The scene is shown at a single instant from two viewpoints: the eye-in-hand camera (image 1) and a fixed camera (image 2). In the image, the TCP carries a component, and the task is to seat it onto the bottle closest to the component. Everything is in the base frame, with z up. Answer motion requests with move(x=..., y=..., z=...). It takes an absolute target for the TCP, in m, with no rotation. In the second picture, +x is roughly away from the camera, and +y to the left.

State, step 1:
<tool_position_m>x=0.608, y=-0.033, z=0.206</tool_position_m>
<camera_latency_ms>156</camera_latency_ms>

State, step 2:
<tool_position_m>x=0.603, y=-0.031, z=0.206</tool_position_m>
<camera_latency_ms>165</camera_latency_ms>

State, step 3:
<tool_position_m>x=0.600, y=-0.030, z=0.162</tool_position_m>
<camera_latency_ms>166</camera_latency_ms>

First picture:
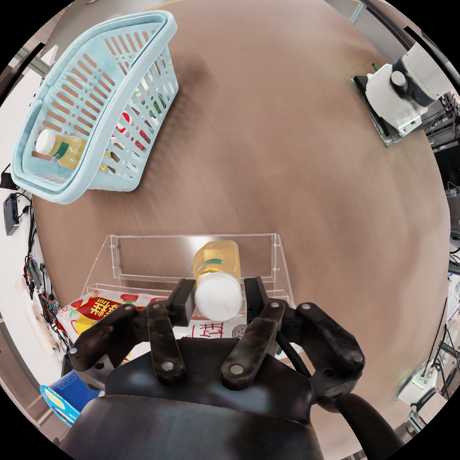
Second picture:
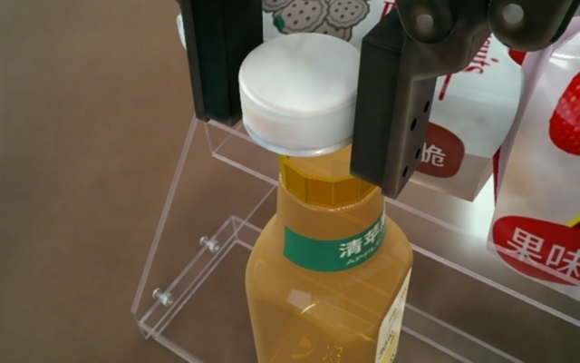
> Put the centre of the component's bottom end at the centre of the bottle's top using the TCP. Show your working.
Now at x=0.600, y=-0.030, z=0.162
Move by x=-0.005, y=-0.007, z=-0.008
x: 0.600 - 0.005 = 0.595
y: -0.030 - 0.007 = -0.037
z: 0.162 - 0.008 = 0.154
So: move(x=0.595, y=-0.037, z=0.154)

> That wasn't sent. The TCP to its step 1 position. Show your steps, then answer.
Now at x=0.600, y=-0.030, z=0.162
Move by x=0.008, y=-0.003, z=0.044
x: 0.600 + 0.008 = 0.608
y: -0.030 - 0.003 = -0.033
z: 0.162 + 0.044 = 0.206
So: move(x=0.608, y=-0.033, z=0.206)

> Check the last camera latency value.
166 ms

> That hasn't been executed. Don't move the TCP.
move(x=0.600, y=-0.030, z=0.162)
